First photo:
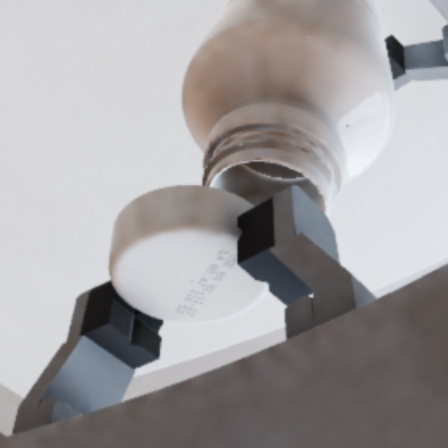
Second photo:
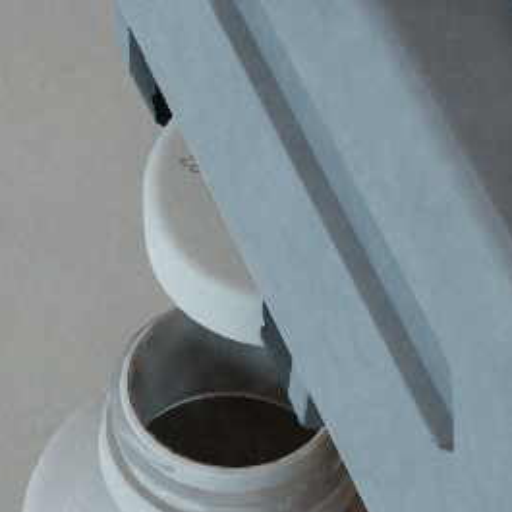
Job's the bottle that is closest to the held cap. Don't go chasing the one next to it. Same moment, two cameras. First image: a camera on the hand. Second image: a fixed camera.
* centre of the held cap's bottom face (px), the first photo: (191, 240)
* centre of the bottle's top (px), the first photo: (266, 204)
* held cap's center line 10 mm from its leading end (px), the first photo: (190, 271)
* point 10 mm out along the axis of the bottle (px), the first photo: (259, 232)
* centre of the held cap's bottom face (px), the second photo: (279, 225)
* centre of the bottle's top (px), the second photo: (233, 380)
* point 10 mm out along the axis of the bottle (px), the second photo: (235, 339)
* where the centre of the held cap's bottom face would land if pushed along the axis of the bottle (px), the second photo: (275, 302)
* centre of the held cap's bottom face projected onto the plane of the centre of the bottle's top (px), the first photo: (208, 189)
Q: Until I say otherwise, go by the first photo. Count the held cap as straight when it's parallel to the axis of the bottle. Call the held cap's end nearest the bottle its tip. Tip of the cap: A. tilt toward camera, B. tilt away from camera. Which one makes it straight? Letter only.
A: A
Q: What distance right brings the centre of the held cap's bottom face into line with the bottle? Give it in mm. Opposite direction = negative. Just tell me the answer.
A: 16
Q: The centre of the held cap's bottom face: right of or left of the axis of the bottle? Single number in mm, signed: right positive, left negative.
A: -16
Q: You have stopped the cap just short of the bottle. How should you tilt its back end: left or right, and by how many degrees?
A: Left, 12.1°
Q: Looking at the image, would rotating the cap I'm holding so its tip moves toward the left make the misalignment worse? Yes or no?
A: Yes
